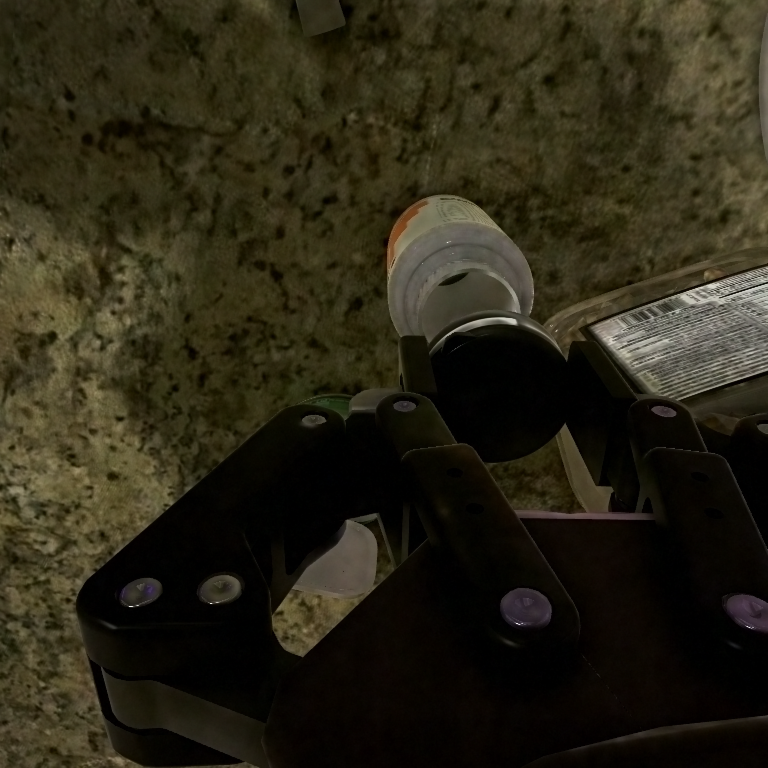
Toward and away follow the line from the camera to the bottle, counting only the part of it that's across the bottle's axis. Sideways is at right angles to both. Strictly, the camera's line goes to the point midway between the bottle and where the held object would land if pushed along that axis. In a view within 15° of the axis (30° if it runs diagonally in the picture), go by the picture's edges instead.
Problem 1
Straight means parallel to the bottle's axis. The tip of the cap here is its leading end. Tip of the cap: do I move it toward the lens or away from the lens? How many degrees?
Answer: Away from the lens, 3.6°

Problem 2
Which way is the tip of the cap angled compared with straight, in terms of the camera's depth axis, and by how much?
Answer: Toward the camera, 3.6°

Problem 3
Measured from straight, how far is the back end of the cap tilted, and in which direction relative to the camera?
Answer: 3.6°, away from the camera

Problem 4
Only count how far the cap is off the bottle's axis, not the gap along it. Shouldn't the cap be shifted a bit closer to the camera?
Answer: Yes

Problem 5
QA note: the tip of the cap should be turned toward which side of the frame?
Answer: Left

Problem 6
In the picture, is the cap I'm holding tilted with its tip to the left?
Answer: No

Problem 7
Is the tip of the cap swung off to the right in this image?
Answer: Yes.
